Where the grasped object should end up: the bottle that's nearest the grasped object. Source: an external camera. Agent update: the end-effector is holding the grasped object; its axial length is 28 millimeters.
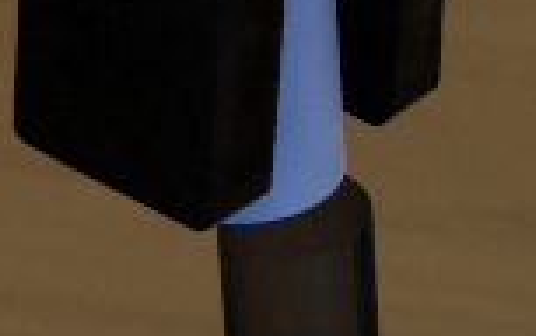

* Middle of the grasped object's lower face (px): (242, 172)
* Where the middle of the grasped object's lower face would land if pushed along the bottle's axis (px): (245, 215)
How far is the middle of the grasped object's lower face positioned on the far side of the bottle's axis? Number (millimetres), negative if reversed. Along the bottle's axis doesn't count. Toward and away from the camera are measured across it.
0
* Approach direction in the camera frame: [0.08, 0.78, 0.62]
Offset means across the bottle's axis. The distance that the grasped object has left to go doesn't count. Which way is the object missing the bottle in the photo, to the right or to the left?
It's missing it to the left.
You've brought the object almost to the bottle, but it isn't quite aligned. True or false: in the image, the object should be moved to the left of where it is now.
False
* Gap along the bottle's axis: 5 mm
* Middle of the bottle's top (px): (293, 210)
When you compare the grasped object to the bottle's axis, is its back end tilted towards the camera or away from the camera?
Away
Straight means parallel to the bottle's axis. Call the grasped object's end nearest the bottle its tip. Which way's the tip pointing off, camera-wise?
Toward the camera.
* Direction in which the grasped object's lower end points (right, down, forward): [0.07, 0.85, 0.52]
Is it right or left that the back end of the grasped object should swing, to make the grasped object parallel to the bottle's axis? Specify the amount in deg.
Left, 0.6 degrees
